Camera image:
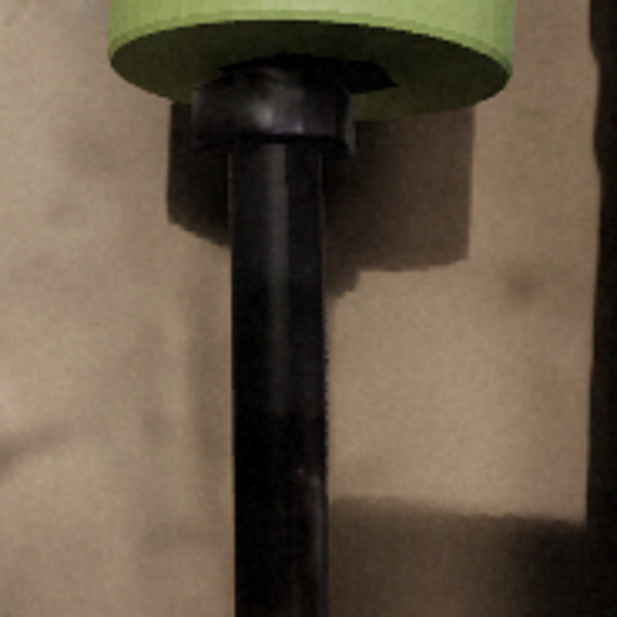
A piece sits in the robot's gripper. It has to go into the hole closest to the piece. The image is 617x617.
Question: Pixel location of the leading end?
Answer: (274, 87)
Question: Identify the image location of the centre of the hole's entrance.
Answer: (309, 77)
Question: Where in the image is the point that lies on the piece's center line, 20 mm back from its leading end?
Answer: (277, 336)
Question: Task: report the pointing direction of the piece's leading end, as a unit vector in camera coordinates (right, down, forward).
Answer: [-0.02, -1.00, 0.06]
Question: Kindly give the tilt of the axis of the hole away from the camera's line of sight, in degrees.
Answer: 76
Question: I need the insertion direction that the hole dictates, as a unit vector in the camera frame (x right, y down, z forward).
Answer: [0.04, -1.00, 0.01]
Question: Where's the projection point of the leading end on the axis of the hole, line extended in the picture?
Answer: (309, 89)
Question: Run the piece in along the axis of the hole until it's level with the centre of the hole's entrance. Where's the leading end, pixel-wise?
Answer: (274, 75)
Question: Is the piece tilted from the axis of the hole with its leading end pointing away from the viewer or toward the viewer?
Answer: away
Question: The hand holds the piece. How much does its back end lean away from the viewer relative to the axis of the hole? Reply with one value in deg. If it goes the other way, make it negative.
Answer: -3
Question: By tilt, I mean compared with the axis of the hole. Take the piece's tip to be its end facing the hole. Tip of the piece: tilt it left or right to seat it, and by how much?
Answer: Right by 3°
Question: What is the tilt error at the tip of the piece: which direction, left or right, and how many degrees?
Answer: Left, 3°
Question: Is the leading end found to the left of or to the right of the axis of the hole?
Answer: left
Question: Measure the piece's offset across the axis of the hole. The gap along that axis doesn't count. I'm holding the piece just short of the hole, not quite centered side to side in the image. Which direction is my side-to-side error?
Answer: Leftward.
